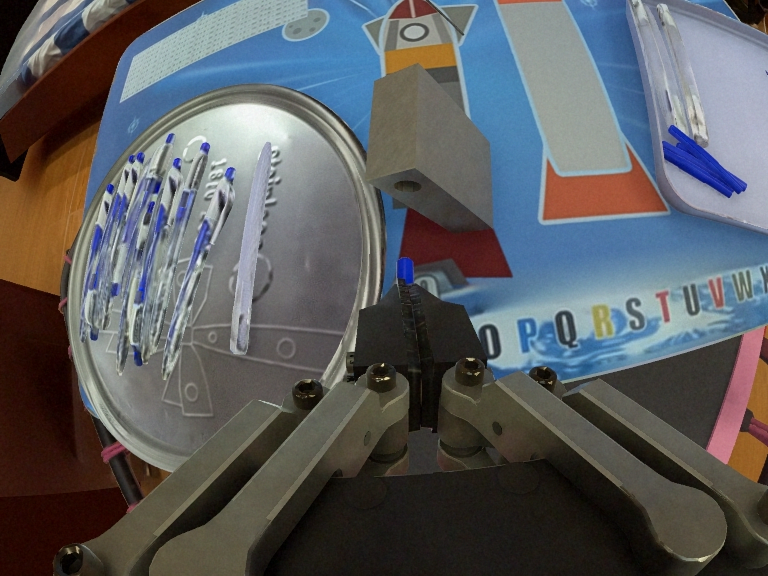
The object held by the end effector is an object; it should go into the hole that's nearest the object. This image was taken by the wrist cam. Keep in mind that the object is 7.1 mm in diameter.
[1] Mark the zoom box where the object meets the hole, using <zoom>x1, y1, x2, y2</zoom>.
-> <zoom>330, 180, 480, 330</zoom>
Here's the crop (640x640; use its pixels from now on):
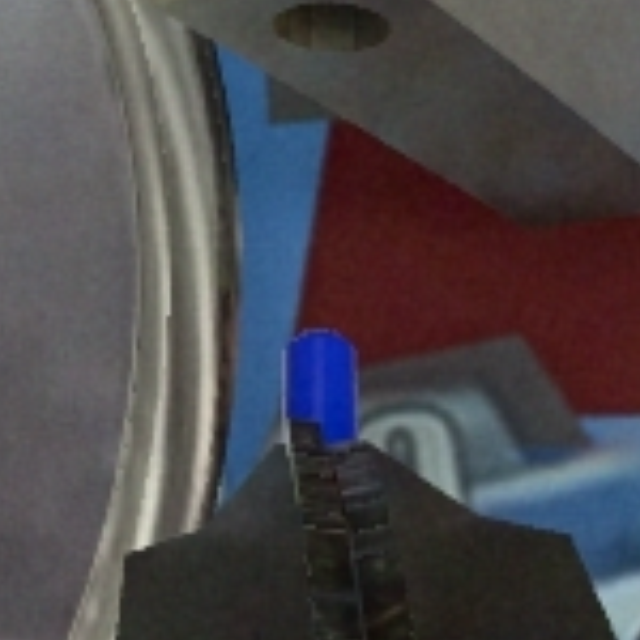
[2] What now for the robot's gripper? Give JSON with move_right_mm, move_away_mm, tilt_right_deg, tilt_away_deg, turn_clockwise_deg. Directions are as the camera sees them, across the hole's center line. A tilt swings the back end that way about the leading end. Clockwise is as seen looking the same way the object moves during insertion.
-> {"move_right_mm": -0.2, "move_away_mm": -2.2, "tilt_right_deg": -3, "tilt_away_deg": 10, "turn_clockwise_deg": 0}
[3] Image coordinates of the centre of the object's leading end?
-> (319, 338)
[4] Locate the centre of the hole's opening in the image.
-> (331, 27)
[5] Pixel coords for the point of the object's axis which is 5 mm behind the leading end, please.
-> (319, 393)
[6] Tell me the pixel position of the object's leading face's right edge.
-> (354, 338)
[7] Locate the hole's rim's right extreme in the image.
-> (392, 31)
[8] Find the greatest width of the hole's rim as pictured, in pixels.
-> 119
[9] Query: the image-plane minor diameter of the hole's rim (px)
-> 49
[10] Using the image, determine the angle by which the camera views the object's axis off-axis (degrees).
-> 66.5
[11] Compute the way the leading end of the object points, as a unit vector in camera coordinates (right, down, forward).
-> [0.01, -0.94, 0.33]
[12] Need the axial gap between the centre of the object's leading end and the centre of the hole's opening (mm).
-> 28
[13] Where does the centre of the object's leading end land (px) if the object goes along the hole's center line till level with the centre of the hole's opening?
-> (333, 38)
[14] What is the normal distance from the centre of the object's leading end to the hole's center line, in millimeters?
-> 2
